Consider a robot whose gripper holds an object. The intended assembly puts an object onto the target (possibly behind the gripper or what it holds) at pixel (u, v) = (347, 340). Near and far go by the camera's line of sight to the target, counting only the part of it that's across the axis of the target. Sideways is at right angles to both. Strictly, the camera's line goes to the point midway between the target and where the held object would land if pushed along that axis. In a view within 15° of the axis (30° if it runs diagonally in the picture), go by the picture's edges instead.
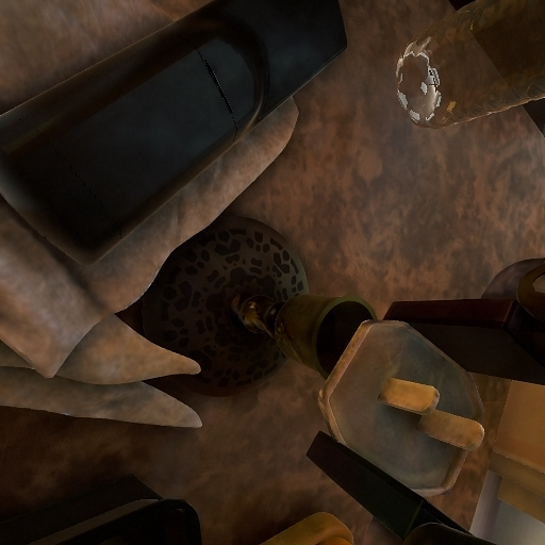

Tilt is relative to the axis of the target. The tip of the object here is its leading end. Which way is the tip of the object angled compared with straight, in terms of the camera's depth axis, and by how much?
Away from the camera, 18°
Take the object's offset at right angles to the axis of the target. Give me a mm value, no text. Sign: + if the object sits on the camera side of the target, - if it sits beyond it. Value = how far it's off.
5.9
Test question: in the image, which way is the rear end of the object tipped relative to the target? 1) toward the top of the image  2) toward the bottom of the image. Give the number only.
1
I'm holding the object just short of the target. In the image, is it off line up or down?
down
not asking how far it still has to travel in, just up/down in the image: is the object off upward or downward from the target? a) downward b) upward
a
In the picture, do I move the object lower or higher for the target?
Move it higher in the picture.
